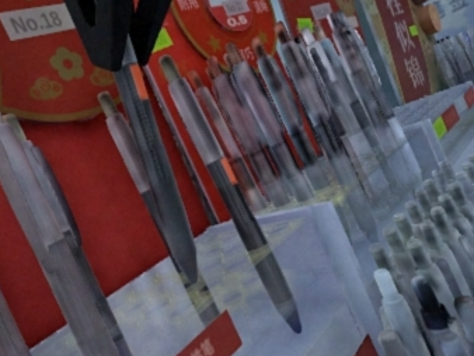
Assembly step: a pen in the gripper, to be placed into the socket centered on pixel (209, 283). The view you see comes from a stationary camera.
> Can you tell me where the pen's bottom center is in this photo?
(194, 282)
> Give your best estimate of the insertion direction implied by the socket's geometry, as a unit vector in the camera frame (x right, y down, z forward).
[0.41, 0.91, 0.07]
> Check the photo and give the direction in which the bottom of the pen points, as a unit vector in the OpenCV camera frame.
[0.29, 0.94, 0.18]
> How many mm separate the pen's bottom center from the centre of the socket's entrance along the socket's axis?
2.6 mm
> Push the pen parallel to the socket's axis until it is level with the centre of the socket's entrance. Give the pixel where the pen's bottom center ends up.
(196, 287)
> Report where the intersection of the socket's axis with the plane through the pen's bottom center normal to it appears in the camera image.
(207, 278)
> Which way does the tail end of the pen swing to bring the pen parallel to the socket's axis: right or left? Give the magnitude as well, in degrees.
6° left
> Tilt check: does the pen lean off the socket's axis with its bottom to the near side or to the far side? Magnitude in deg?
7° to the far side
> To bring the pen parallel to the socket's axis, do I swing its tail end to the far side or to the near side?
far side
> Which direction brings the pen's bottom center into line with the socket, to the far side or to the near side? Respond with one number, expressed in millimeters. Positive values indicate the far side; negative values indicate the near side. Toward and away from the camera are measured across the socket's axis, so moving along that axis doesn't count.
-2.5
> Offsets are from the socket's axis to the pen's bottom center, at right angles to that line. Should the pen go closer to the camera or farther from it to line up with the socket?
Closer
